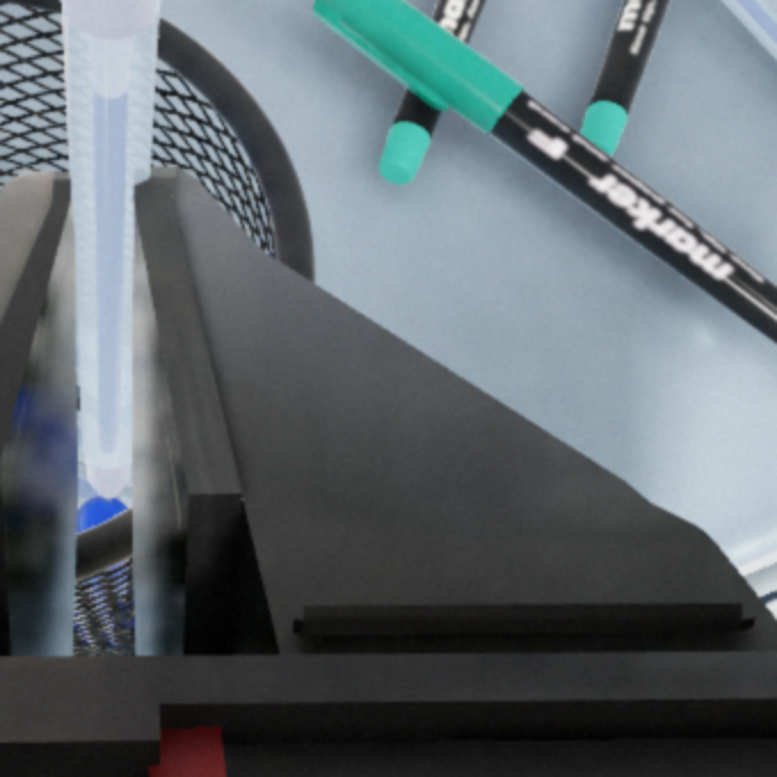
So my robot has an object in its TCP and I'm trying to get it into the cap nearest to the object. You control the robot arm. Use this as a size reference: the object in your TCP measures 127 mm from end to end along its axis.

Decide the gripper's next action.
Shift the object 2.9 mm closer to the camera. Then slide it straight in.
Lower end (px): (108, 502)
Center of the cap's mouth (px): (103, 522)
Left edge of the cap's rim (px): (79, 523)
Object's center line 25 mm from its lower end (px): (109, 443)
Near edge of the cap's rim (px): (103, 545)
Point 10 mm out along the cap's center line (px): (102, 502)
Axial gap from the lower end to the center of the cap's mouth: 1.9 mm
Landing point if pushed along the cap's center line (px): (108, 505)
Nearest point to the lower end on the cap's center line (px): (103, 519)
